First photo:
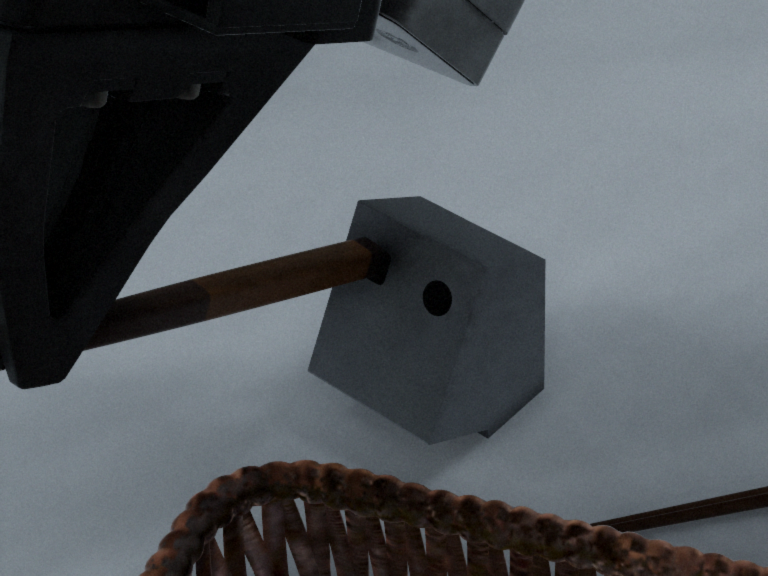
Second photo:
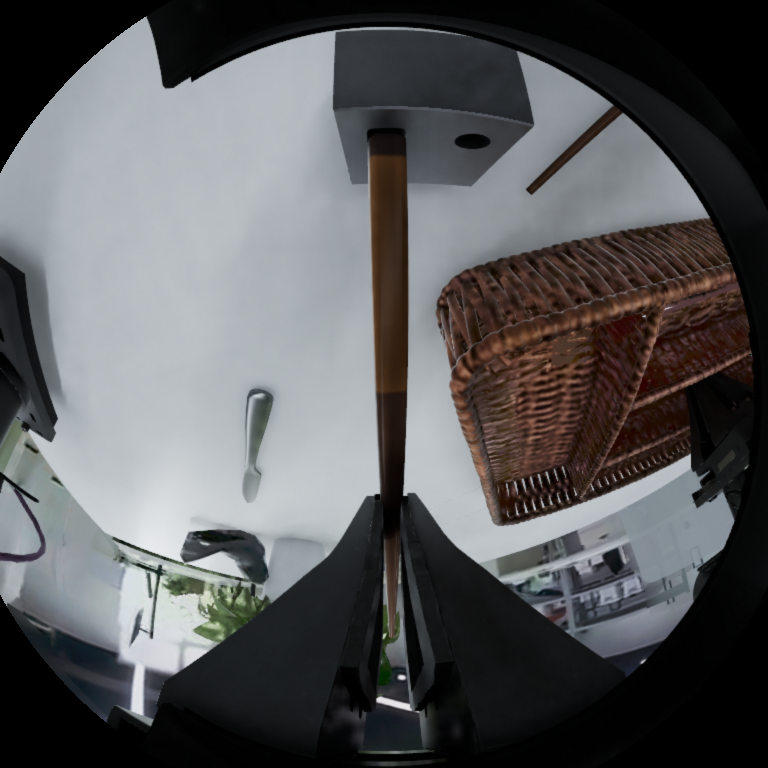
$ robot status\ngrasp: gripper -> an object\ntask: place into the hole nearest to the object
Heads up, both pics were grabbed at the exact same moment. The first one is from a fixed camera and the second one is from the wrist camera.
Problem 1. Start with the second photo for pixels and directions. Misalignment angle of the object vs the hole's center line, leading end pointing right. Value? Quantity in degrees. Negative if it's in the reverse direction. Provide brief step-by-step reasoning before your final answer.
Leading end at (386, 138)
50 mm back along its center line: (390, 361)
If it were straight, that would be at (393, 369)
The difference has a component of 3.3 px left
At about 4.56 px/mm, that's 3.3 / 4.56 = 0.7 mm
Its back end leans asin(0.7 / 50) = 1° that way, so its leading end points right
=> 1

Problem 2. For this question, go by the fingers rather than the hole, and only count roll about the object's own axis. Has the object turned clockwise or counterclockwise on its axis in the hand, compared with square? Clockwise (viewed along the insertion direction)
clockwise

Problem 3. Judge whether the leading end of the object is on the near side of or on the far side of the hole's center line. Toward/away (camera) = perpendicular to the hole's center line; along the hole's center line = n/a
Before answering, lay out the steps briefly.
The second photo: leading end at (386, 138), hole at (386, 136)
The first photo: leading end at (372, 255), hole at (374, 264)
Let g be the gap along the axis, d the offset away from the second photo's camera, and s the offset to the right in the second photo
s ≈ 0.0 mm
In the second photo it looks 0.5 mm out along the axis: 0.87 g + 0.48 d = 0.5
In the first photo it looks -2.0 mm across the axis (down is positive): 0.9 d + 0.44 s = -2.0
Solving: g = 1.8 mm, d = -2.2 mm
=> near side

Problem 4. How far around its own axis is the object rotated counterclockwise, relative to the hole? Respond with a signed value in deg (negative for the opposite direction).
-5

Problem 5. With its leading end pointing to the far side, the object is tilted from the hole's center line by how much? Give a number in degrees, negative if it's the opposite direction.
-6

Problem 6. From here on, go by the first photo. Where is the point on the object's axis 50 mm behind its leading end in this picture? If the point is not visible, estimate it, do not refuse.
(217, 295)

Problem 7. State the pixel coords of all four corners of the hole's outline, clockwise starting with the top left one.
(366, 241), (392, 255), (382, 287), (356, 273)

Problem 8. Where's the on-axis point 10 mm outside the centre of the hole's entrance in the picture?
(347, 267)

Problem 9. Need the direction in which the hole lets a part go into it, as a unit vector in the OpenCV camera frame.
[0.61, -0.08, 0.79]

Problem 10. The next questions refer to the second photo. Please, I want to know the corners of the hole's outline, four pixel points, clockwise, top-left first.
(366, 128), (406, 128), (403, 144), (367, 145)

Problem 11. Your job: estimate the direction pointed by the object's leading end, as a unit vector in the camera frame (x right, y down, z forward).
[-0.02, -0.91, -0.41]

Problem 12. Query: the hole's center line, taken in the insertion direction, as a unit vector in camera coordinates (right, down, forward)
[-0.03, -0.95, -0.31]

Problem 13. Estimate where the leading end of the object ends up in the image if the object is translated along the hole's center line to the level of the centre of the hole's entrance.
(385, 131)

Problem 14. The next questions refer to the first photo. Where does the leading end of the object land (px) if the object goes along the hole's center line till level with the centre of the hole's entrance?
(377, 255)
